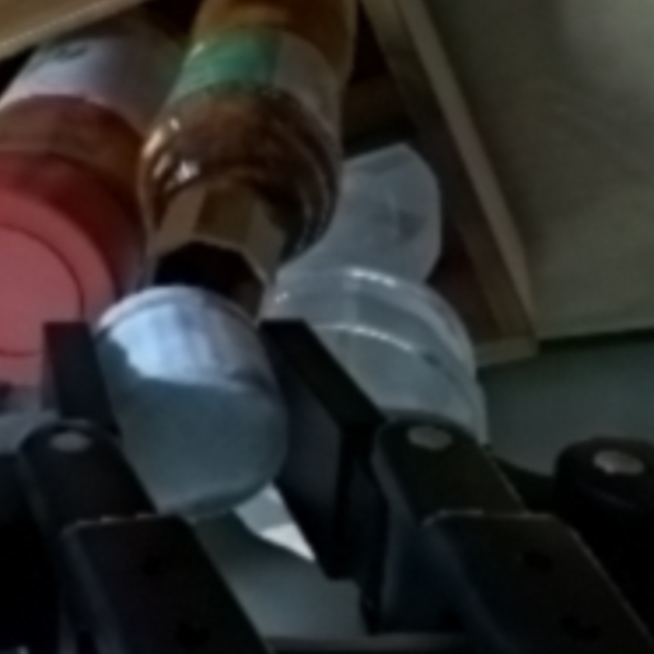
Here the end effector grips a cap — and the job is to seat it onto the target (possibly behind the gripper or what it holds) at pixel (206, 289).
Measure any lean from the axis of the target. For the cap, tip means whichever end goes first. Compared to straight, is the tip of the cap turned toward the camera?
No
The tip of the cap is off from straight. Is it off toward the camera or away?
away
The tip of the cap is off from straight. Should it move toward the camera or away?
toward
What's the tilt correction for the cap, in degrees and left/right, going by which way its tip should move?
19° right
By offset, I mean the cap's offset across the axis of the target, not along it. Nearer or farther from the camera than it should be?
nearer
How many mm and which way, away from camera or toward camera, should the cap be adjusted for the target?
4.9 mm away from the camera.
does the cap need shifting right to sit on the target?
yes
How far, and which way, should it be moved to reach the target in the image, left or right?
2.3 mm right
